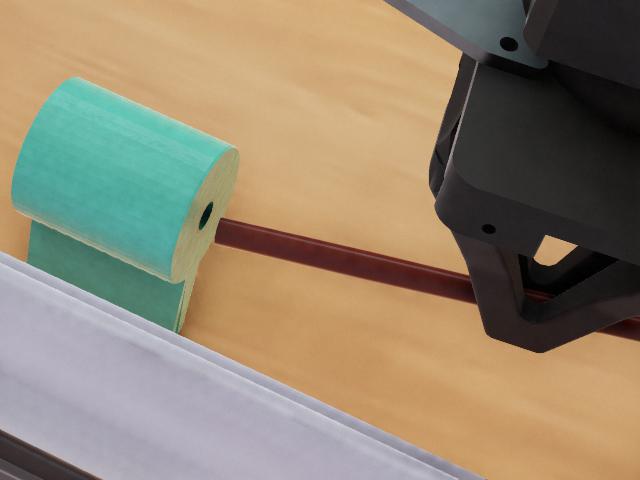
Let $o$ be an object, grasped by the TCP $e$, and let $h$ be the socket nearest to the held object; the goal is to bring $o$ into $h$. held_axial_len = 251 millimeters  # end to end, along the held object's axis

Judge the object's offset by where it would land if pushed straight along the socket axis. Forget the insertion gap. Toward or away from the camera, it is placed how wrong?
Too much toward the camera
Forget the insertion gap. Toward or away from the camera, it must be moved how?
Away from the camera
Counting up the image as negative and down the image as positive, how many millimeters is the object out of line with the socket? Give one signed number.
+2.0 mm
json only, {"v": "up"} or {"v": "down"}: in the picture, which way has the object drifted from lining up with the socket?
{"v": "down"}
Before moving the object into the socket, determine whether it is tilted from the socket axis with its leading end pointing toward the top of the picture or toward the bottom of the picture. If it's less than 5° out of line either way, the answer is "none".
Down
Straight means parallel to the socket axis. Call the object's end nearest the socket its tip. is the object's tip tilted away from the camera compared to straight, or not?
no
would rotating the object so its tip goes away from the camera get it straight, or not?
yes
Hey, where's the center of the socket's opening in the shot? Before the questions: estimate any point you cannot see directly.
(205, 215)
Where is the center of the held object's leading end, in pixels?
(218, 230)
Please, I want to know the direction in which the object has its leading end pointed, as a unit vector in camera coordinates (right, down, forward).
[-0.97, -0.22, 0.12]
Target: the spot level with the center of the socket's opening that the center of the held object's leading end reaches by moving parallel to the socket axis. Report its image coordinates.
(199, 222)
